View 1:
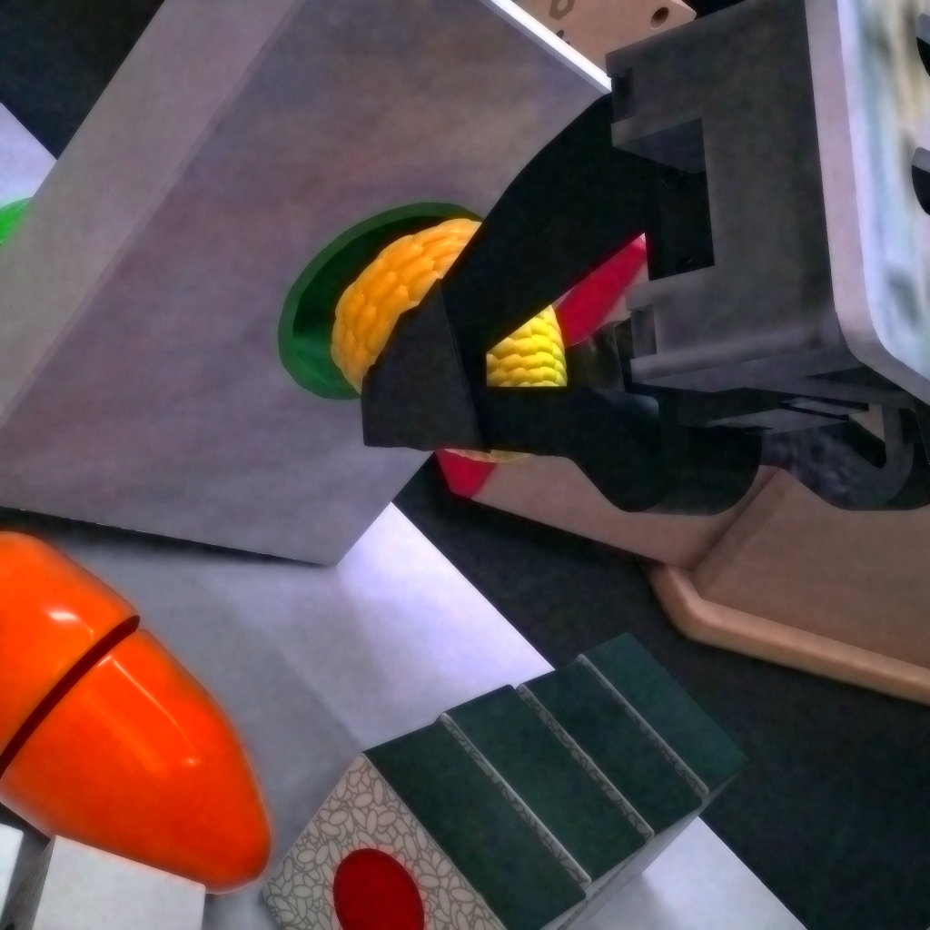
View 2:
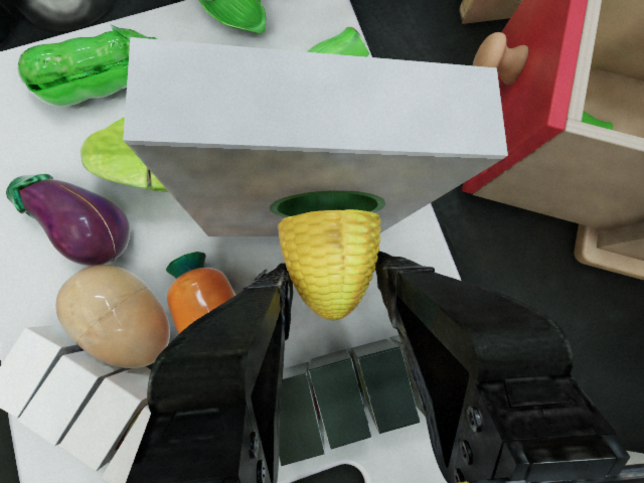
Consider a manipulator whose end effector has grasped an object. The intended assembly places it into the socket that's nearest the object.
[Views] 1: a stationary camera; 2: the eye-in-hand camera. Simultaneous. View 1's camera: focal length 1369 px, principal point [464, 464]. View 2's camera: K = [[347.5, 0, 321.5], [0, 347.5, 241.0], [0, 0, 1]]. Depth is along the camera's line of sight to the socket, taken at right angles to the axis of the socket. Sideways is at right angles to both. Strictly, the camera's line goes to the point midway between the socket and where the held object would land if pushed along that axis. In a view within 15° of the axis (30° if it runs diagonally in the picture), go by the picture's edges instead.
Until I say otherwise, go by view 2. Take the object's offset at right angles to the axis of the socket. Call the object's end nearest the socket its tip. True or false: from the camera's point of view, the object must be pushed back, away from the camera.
True
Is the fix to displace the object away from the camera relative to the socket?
Yes
